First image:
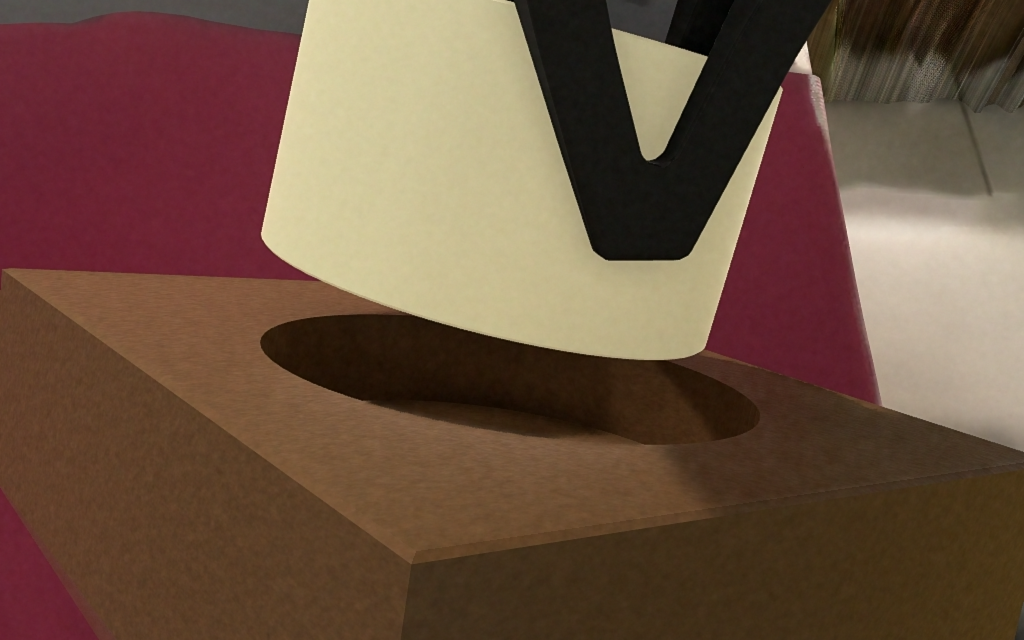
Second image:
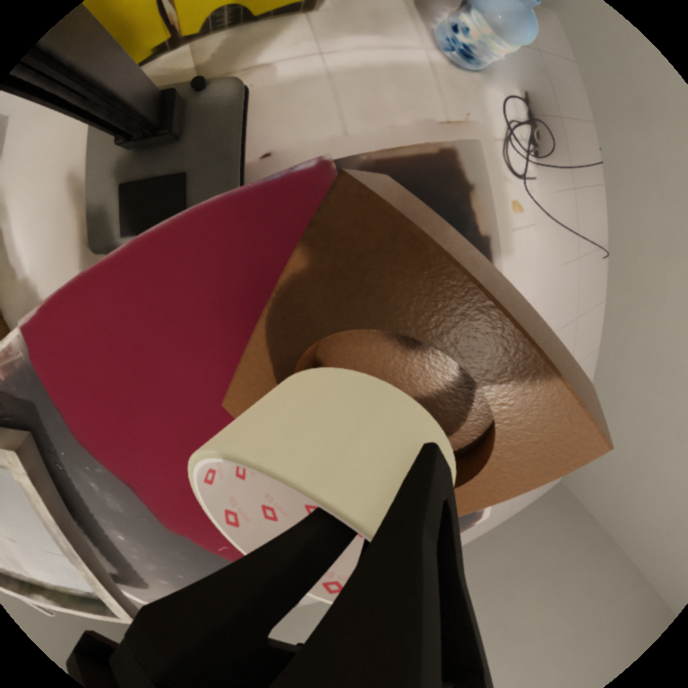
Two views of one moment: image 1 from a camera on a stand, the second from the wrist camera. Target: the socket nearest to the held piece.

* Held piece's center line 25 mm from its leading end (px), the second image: (322, 503)
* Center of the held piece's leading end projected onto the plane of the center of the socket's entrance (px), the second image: (364, 438)
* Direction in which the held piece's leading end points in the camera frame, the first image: [-0.25, 0.95, 0.21]
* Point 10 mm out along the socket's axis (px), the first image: (520, 313)
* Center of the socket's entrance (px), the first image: (511, 367)
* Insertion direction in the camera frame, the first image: [-0.15, 0.98, 0.16]
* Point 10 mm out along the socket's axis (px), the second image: (374, 446)
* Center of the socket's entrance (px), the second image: (383, 429)
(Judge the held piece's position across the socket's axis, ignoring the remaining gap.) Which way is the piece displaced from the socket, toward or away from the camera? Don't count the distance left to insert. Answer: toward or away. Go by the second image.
away
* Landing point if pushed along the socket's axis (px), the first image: (476, 350)
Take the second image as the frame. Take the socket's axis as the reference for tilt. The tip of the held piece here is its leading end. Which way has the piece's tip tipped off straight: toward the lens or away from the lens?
Away from the lens, by 6°.
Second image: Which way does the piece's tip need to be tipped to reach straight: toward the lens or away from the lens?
Toward the lens, by 6°.
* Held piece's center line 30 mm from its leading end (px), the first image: (526, 127)
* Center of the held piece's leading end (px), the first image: (486, 283)
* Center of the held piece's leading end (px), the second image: (351, 459)
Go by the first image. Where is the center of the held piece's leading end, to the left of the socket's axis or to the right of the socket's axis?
Left
